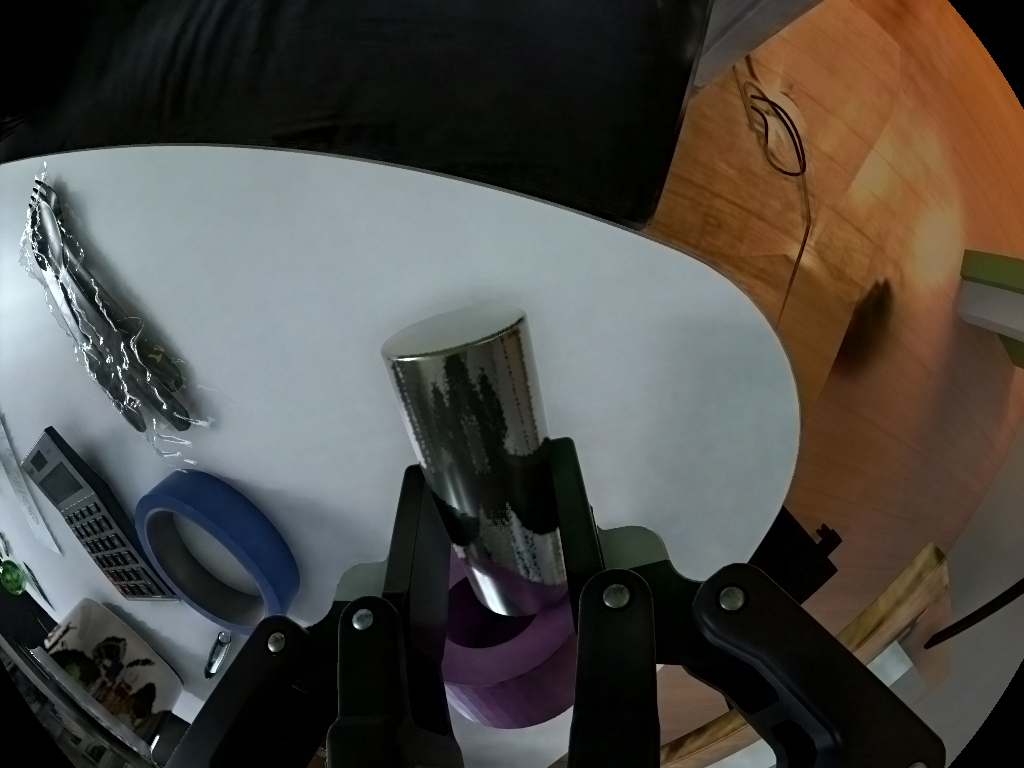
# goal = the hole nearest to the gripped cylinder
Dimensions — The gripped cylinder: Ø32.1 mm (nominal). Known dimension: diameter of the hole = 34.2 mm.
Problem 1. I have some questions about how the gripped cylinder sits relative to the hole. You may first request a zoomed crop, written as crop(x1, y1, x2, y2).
crop(360, 300, 820, 760)
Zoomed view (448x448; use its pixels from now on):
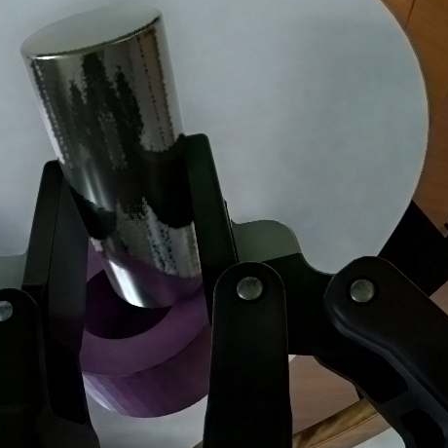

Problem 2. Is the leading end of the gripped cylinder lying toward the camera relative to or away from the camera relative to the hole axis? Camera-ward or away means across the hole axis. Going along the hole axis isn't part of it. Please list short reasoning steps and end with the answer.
Leading end at (158, 268), hole at (124, 296)
Gap along the axis ≈ 3.1 mm
Pushed straight in, it lands at (161, 274)
Its miss has a component of 5.7 px away from the camera
Scale that way ≈ 2.13 px/mm
Offset = 5.7 / 2.13 = 2.7 mm
=> away

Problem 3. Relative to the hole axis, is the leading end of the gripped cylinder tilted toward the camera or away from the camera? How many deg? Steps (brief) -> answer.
Leading end at (158, 268)
50 mm back along its center line: (121, 145)
If it were straight, that would be at (106, 139)
The difference has a component of 10.6 px toward the camera
At about 1.67 px/mm, that's 10.6 / 1.67 = 6.3 mm
Its rear end leans asin(6.3 / 50) = 7° that way, so its leading end points away from the camera
=> away, 7°
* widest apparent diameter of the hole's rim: 105 px
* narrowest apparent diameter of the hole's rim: 74 px
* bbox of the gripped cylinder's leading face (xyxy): [110, 232, 207, 309]
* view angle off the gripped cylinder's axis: 39°
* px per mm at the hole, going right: 3.1
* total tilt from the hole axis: 8°
